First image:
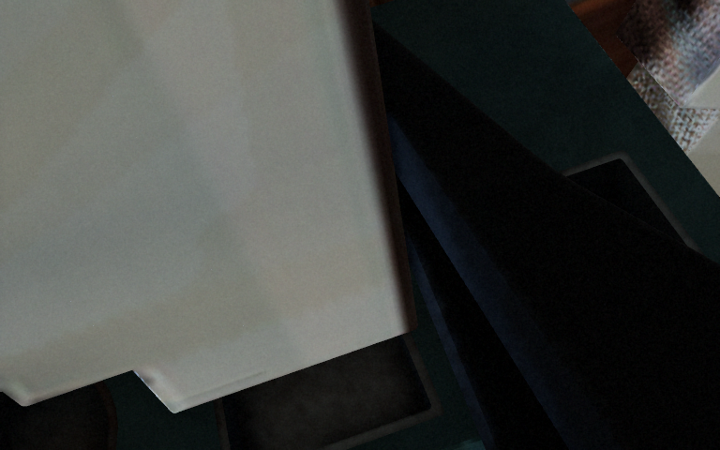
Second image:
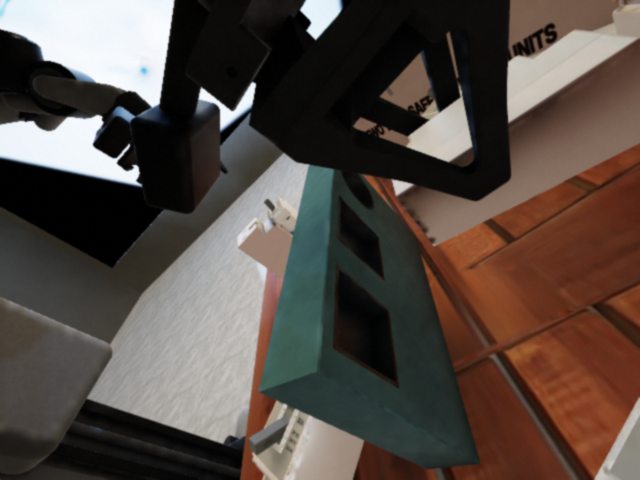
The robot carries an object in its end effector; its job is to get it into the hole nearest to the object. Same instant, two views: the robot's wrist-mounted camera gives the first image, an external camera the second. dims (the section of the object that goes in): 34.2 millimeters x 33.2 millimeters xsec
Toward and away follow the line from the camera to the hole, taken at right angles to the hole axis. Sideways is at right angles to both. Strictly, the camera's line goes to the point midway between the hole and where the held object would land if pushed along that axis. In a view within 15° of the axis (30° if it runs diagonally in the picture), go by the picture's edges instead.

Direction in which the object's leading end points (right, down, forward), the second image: [-0.74, 0.47, 0.48]
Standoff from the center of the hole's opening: 30.3 mm
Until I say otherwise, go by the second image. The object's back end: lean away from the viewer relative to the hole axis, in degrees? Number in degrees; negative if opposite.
0
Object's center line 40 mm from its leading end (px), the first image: (173, 59)
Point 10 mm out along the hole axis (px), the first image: (295, 325)
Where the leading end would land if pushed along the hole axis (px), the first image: (310, 360)
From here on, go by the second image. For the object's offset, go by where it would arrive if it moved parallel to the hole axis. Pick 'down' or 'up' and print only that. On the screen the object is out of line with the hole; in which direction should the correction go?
down
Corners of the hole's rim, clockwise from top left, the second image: (340, 198), (377, 236), (382, 278), (339, 238)
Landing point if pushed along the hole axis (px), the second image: (358, 235)
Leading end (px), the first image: (269, 270)
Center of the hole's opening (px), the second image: (361, 237)
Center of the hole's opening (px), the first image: (307, 351)
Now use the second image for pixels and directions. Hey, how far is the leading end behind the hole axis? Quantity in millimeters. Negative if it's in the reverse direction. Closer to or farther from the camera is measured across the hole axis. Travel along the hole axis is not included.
-1.1
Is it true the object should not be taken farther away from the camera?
No
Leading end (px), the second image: (409, 204)
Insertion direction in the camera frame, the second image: [-0.74, 0.48, 0.48]
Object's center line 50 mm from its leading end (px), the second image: (520, 138)
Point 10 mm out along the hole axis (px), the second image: (376, 227)
